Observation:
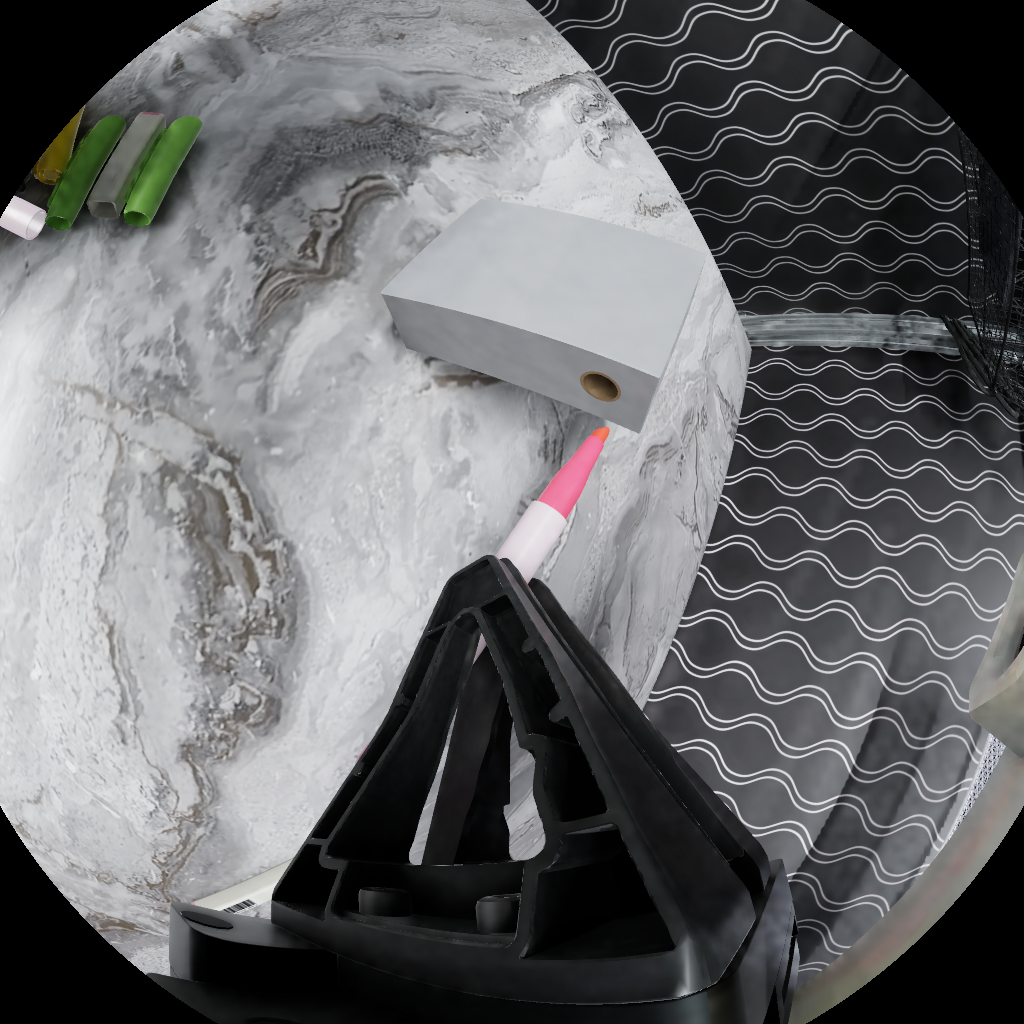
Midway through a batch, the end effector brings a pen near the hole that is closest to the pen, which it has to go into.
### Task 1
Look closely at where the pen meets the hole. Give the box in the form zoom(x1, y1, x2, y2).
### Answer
zoom(490, 280, 740, 530)
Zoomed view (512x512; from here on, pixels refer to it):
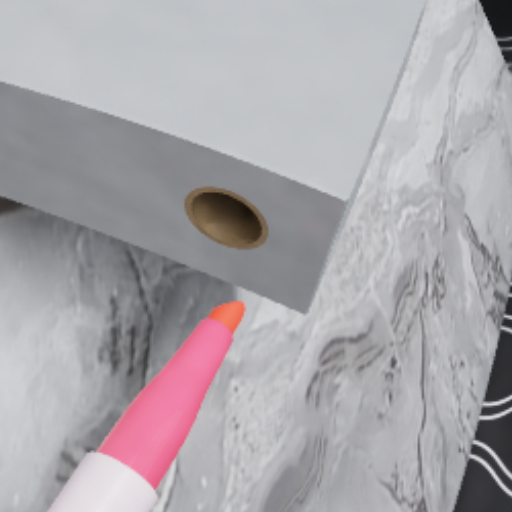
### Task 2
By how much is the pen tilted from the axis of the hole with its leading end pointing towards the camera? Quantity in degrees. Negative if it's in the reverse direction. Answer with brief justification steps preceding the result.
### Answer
If it were straight, the pen would be seen about 59° from end-on
It's seen about 60° from end-on
Its tail end leans 60 - 59 = 1° farther from the camera, so its leading end points closer to the camera
Answer: 1
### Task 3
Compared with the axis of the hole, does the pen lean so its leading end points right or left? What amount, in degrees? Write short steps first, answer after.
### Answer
Leading end at (234, 302)
30 mm back along its center line: (108, 495)
If it were straight, that would be at (132, 508)
The difference has a component of 26.8 px left
At about 8.79 px/mm, that's 26.8 / 8.79 = 3.0 mm
Its tail end leans asin(3.0 / 30) = 6° that way, so its leading end points right
Answer: Right, 6°
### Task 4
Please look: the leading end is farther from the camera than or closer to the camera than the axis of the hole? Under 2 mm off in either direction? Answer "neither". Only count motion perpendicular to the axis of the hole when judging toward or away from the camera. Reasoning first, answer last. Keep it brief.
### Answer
Leading end at (234, 302), hole at (226, 219)
Gap along the axis ≈ 13.1 mm
Pushed straight in, it lands at (270, 227)
Its miss has a component of 12.6 px closer to the camera
Scale that way ≈ 4.29 px/mm
Offset = 12.6 / 4.29 = 2.9 mm
Answer: Closer
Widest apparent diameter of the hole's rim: 77 px
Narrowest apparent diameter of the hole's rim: 44 px
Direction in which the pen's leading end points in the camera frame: [0.55, -0.80, 0.22]
